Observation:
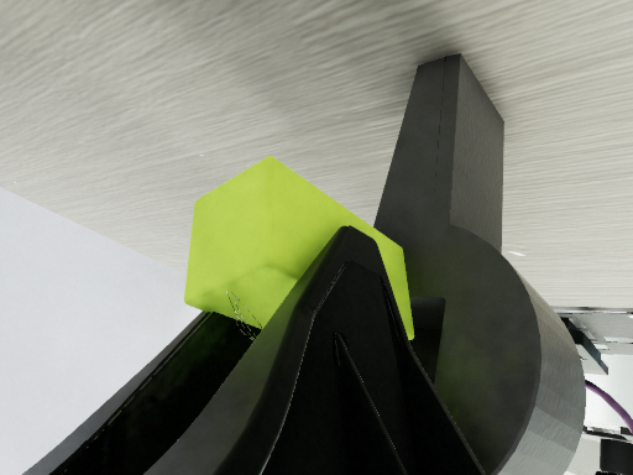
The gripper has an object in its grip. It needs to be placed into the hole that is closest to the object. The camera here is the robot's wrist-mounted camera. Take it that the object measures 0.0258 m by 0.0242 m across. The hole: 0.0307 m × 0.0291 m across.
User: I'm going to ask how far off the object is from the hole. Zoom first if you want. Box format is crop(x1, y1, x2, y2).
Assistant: crop(100, 95, 480, 475)
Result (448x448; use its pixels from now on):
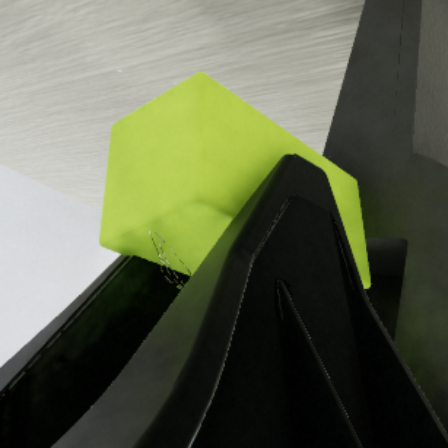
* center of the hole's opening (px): (336, 305)
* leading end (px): (319, 247)
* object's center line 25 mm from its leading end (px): (246, 208)
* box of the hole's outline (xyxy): [267, 236, 408, 391]
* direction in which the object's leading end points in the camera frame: [0.64, 0.39, 0.66]
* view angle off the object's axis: 39.8°
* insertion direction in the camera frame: [0.60, 0.41, 0.69]
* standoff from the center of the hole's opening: 3 mm
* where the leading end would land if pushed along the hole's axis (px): (325, 251)

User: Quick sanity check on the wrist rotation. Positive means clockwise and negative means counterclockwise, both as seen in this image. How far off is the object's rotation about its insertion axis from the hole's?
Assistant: -18.2°

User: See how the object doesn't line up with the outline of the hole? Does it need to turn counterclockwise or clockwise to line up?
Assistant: clockwise

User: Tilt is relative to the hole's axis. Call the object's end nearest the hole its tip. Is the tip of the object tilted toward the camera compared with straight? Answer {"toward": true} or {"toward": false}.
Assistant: {"toward": true}

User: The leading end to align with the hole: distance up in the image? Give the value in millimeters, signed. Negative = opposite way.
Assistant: -9

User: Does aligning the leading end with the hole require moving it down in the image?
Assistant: yes

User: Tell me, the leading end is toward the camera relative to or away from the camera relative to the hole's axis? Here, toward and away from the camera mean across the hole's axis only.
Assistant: away
